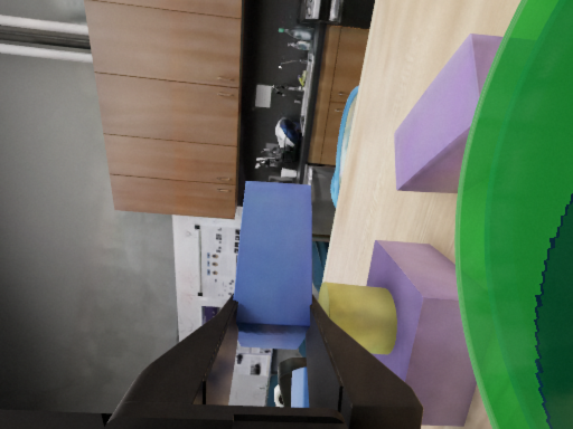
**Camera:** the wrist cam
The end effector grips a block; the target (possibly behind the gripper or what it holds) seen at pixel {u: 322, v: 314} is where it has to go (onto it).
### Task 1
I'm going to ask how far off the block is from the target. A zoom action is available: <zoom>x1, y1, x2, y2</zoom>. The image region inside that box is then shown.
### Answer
<zoom>170, 160, 420, 410</zoom>
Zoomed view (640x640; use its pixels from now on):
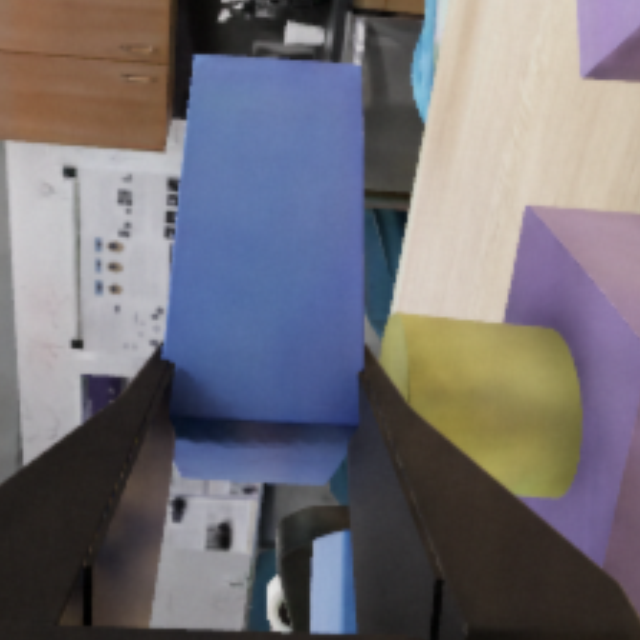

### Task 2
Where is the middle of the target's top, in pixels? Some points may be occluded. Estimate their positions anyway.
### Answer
(390, 395)

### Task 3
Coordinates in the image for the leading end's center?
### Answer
(343, 289)

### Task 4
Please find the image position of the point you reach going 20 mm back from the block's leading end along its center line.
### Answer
(257, 285)

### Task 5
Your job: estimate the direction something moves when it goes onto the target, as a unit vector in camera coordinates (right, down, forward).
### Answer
[0.99, 0.07, 0.07]

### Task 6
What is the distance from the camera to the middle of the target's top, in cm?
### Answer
20.8 cm

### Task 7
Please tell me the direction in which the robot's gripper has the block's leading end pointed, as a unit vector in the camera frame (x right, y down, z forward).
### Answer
[1.00, 0.06, 0.04]

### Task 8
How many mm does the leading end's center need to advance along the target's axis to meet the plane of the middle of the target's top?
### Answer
12.5 mm

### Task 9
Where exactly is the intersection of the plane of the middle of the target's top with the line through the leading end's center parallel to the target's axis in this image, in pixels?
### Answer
(396, 292)

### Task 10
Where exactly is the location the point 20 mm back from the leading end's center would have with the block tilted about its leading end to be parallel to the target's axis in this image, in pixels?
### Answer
(257, 284)

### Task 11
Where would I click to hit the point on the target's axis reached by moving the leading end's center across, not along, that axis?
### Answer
(337, 392)

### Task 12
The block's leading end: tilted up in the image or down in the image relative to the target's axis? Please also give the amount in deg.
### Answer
1 degree up

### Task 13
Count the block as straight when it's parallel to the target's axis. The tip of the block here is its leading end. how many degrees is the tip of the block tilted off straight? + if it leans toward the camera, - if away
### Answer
+2°

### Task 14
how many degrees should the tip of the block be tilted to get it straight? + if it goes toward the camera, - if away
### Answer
-2°

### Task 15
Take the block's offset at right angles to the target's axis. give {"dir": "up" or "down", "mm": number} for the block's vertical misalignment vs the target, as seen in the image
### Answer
{"dir": "up", "mm": 23.5}
